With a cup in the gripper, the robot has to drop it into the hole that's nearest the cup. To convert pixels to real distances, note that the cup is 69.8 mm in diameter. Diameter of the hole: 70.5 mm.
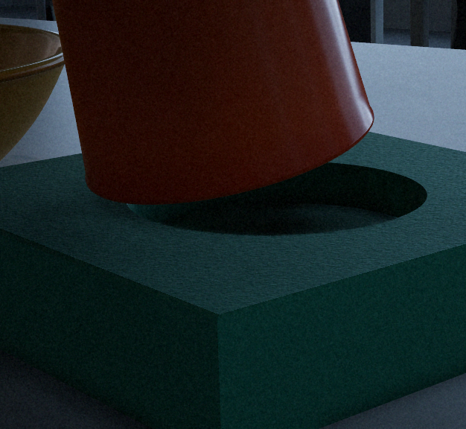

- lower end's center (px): (231, 147)
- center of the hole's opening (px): (277, 194)
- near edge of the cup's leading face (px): (233, 196)
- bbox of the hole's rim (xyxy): [127, 161, 427, 235]
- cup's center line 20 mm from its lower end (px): (211, 67)
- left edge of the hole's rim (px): (126, 197)
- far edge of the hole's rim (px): (274, 161)
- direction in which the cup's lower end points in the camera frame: [0.19, 0.91, 0.36]
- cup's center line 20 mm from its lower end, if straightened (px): (228, 64)
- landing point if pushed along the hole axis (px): (232, 188)
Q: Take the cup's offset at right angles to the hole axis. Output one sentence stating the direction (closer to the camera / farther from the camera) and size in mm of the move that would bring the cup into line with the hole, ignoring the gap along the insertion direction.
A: Move it 6.8 mm closer to the camera.
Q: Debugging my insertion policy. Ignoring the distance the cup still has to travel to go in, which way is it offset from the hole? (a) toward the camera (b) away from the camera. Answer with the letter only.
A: b
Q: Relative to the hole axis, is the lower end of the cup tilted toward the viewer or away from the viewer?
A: away
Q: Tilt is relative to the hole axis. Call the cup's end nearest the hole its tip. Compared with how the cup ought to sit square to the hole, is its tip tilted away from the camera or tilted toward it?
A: Away from the camera
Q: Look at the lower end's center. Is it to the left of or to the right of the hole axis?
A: left
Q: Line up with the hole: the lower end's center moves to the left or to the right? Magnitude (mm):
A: 10.8 mm right
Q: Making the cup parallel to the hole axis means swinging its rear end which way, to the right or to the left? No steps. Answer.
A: right
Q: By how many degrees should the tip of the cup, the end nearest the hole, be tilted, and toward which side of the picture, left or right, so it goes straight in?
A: 11° to the left
